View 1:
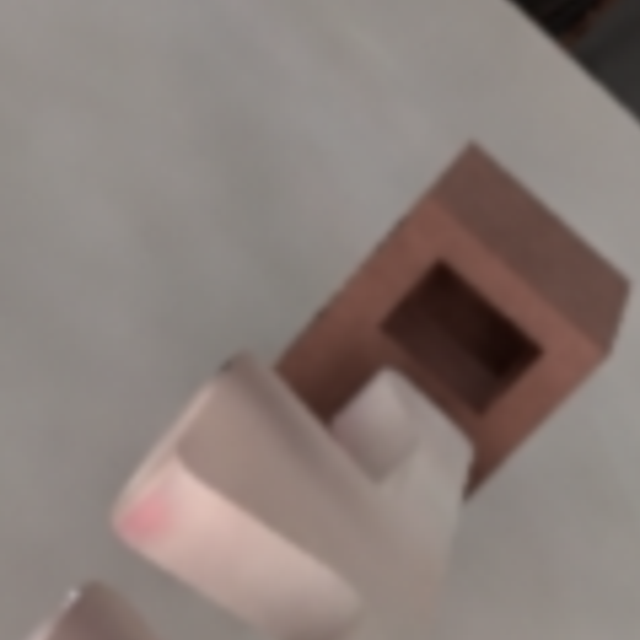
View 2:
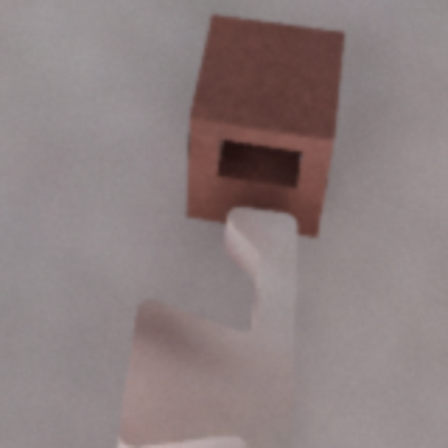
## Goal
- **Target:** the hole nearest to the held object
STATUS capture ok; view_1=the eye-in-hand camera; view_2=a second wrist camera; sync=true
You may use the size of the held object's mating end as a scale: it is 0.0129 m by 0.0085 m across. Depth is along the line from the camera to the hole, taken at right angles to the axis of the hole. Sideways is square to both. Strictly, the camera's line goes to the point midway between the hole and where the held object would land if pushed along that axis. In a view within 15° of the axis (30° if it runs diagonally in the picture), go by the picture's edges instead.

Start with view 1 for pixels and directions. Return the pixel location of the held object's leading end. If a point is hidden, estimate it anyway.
[404, 429]
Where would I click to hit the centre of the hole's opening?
[460, 338]
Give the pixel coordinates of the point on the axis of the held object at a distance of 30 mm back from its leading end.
[362, 552]
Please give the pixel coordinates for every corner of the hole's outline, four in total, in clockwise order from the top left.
[439, 256], [546, 351], [480, 418], [376, 326]
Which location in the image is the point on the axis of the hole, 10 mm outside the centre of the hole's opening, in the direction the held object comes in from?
[442, 369]
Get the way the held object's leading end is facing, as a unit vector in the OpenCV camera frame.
[0.14, -0.31, 0.94]
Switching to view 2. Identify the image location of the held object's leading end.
[260, 224]
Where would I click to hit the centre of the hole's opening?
[258, 164]
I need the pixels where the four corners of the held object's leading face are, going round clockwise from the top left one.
[229, 205], [296, 214], [289, 242], [225, 233]
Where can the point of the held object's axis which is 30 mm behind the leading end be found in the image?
[252, 366]
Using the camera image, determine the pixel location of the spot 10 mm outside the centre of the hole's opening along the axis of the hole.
[251, 207]
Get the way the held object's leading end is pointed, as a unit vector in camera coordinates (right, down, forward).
[0.10, -0.63, 0.77]
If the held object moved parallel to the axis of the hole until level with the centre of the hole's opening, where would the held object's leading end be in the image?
[264, 196]
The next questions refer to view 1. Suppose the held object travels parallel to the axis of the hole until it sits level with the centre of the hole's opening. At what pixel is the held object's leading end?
[416, 407]
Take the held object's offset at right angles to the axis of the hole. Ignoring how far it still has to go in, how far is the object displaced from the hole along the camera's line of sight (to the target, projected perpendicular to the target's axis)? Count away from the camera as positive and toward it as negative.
+9.8 mm
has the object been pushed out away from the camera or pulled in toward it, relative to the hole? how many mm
pushed out away from the camera, 9.8 mm
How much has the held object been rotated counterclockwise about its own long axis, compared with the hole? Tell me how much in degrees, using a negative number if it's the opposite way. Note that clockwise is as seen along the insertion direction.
-3
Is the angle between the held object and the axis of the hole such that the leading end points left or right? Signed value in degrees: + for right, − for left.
-5
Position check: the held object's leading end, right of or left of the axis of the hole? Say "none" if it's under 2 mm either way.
none
